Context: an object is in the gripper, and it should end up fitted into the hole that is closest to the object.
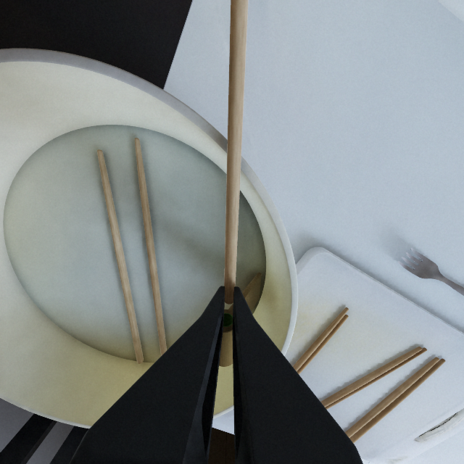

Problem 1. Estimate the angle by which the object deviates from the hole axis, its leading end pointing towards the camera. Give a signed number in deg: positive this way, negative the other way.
-0.1

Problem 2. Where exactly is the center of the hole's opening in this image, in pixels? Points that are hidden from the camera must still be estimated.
(225, 319)

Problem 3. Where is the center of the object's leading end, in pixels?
(229, 301)

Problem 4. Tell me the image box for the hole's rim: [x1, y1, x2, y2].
[217, 313, 232, 326]

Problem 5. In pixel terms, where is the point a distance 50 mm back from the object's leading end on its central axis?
(231, 225)

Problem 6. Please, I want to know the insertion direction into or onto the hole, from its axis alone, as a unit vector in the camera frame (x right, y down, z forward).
[-0.03, 0.95, 0.30]

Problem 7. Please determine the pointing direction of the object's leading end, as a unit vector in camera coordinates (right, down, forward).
[-0.03, 0.95, 0.30]

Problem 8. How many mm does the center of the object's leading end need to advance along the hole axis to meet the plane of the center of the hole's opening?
15 mm

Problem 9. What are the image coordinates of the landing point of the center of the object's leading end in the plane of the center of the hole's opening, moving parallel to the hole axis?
(228, 319)

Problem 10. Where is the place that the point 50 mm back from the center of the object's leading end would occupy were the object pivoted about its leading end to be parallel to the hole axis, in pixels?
(231, 225)
